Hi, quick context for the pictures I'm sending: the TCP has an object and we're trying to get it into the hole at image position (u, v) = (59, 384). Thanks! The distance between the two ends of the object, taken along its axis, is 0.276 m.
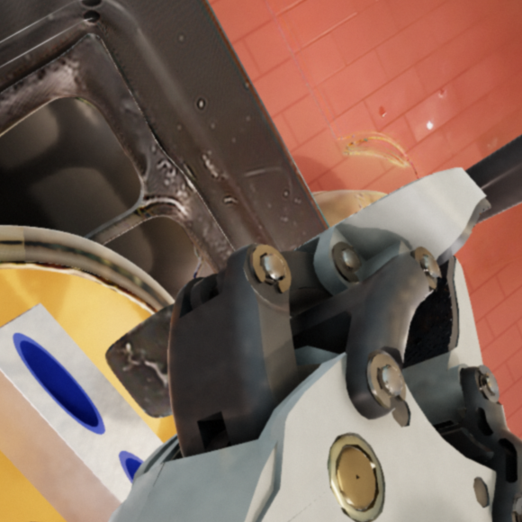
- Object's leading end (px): (125, 389)
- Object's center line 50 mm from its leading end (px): (203, 345)
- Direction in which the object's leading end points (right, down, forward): [-0.74, 0.37, 0.56]
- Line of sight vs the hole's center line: 28 degrees
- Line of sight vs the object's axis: 40 degrees
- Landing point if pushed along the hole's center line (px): (120, 392)
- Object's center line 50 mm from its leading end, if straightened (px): (186, 344)
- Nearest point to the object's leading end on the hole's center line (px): (64, 380)
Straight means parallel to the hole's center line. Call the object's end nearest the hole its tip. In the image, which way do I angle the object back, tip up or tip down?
Tip up
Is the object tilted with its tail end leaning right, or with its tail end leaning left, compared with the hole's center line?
Right
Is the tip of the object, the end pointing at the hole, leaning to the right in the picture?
No
